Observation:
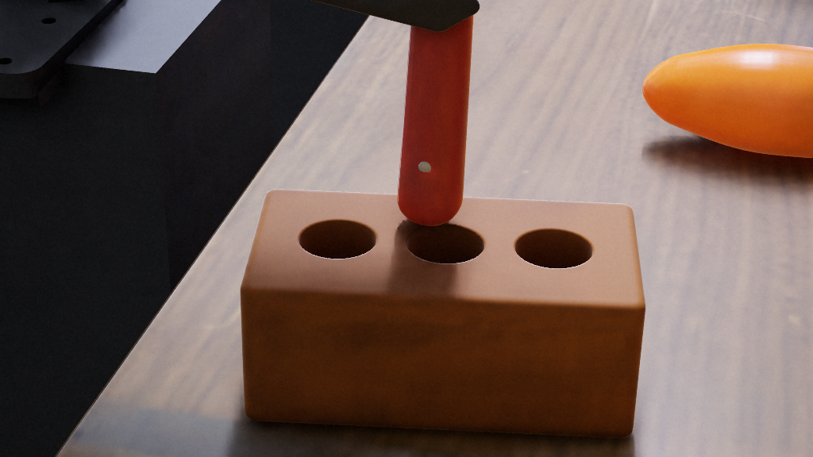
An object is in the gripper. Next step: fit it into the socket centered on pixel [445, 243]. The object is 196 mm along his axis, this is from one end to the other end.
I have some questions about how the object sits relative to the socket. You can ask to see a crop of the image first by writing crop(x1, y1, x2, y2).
crop(240, 0, 570, 330)
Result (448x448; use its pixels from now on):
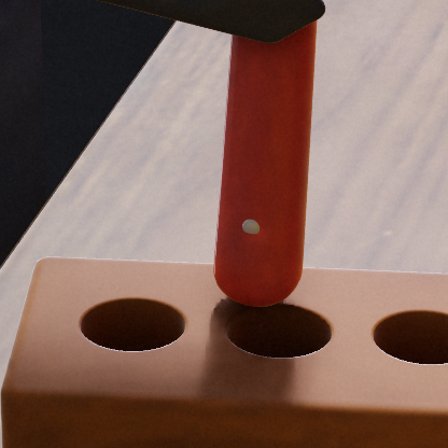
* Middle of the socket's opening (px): [279, 330]
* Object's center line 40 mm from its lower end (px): [264, 110]

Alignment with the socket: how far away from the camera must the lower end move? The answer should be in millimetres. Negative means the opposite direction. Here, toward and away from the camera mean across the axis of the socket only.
-9.9

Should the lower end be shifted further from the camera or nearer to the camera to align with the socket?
Nearer
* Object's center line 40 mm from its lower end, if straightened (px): [259, 108]
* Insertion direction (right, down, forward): [-0.01, 0.87, 0.49]
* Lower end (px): [256, 297]

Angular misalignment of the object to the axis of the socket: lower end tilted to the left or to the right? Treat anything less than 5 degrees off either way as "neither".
neither

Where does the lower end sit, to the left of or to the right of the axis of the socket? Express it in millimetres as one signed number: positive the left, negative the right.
4.5

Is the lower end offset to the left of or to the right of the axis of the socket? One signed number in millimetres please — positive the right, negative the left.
-4.5
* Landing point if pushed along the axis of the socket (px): [256, 304]
